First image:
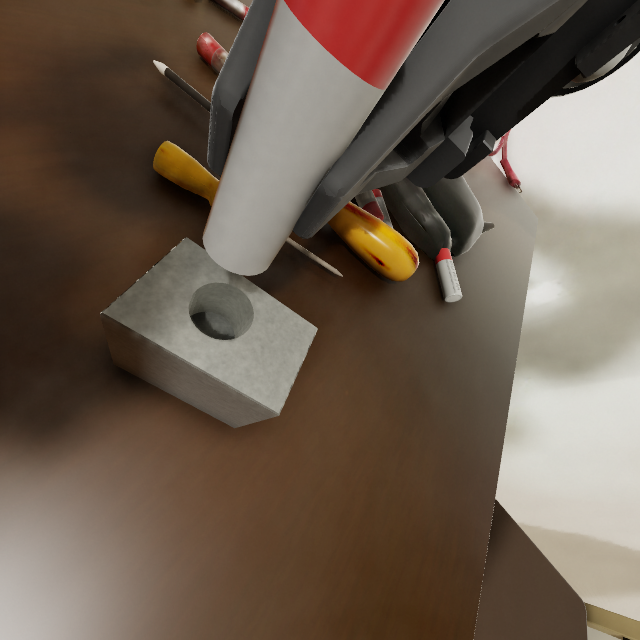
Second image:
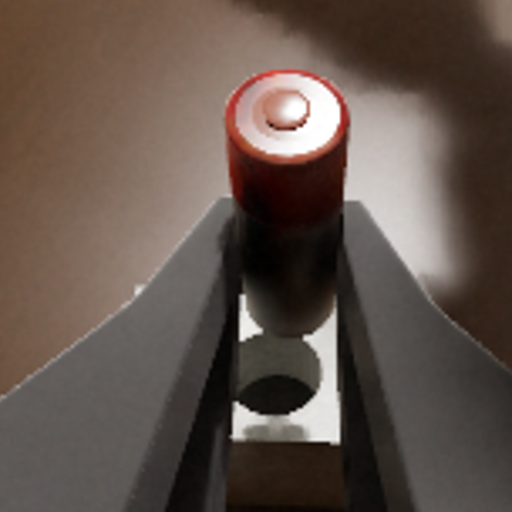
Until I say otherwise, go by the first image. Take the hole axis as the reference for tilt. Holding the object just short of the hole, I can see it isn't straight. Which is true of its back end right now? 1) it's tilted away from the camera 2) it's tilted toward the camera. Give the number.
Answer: 1
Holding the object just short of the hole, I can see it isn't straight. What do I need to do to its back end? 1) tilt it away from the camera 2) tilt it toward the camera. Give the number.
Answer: 2
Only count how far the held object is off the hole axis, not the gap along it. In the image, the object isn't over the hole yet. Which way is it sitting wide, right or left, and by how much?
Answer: Left, 3.5 mm
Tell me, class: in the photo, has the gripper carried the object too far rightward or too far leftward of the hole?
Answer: It has carried it too far leftward.
